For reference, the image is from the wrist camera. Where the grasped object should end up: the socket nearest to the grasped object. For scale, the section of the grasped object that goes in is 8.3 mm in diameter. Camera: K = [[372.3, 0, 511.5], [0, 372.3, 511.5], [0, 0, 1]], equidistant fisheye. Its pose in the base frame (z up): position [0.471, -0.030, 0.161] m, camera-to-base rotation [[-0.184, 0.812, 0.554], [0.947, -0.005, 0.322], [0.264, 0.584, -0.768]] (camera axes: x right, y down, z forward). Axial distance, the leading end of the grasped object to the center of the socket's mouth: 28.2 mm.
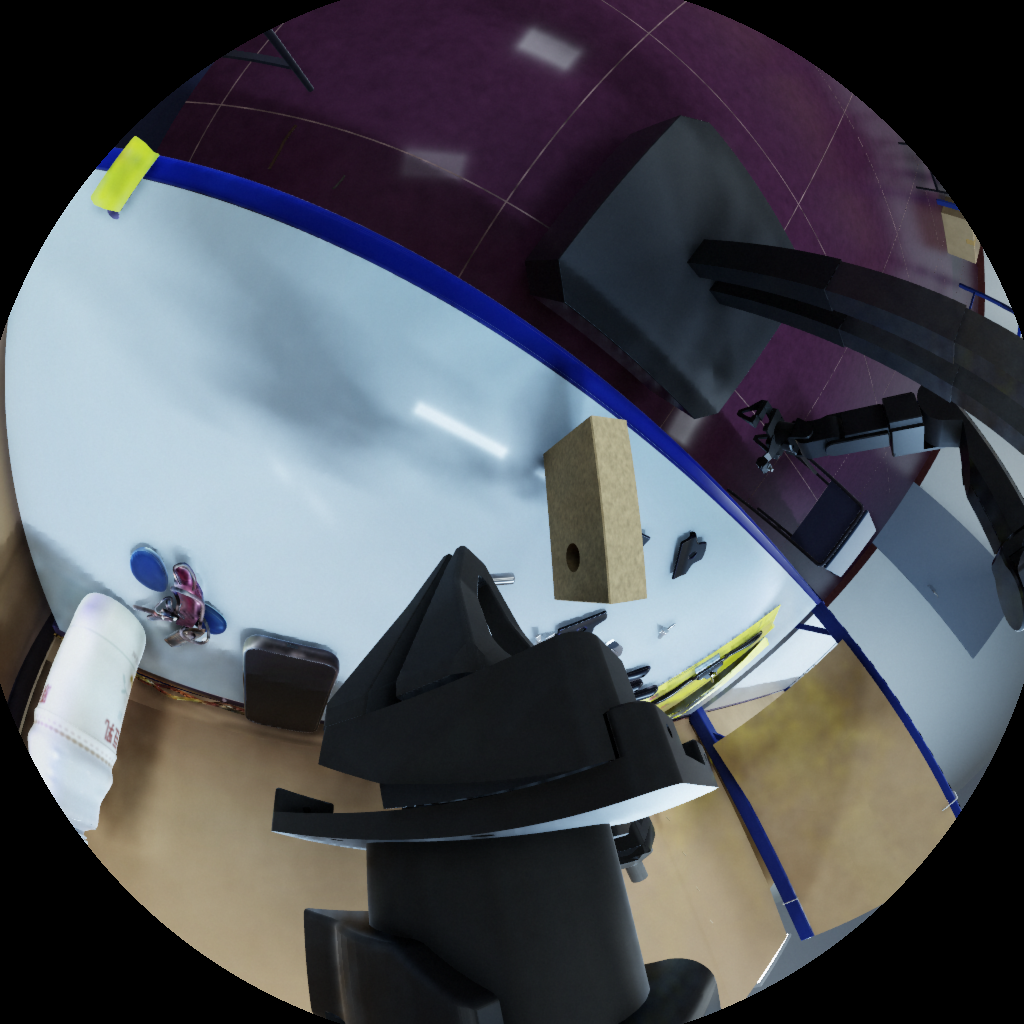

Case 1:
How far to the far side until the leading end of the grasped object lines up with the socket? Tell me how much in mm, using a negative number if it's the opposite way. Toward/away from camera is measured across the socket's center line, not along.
0.6

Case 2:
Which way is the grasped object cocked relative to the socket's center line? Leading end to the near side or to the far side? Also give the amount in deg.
3 degrees to the near side

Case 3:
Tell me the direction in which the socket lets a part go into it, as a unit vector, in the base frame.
[0.00, 1.00, 0.00]

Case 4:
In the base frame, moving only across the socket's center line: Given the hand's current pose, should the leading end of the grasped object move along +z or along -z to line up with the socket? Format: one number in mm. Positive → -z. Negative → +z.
5.4

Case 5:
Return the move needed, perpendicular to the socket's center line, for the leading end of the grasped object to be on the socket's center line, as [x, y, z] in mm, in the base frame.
[-4.5, 0.0, -5.4]

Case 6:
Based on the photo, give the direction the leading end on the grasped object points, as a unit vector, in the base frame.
[-0.04, 1.00, 0.03]

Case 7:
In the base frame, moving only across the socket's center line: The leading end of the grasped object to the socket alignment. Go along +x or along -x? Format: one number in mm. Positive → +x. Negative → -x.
-4.5

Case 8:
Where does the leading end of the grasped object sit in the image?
[513, 578]

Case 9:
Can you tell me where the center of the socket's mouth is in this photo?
[572, 557]

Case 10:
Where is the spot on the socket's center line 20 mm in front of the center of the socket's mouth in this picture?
[530, 560]

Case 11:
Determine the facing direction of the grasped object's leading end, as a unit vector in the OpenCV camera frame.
[0.96, -0.02, 0.27]

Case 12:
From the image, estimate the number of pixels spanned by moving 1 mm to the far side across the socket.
1.1

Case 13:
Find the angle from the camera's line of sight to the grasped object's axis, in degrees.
74

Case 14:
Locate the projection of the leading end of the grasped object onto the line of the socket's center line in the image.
[512, 561]

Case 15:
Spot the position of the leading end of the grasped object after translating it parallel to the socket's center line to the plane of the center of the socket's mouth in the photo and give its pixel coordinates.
[574, 573]
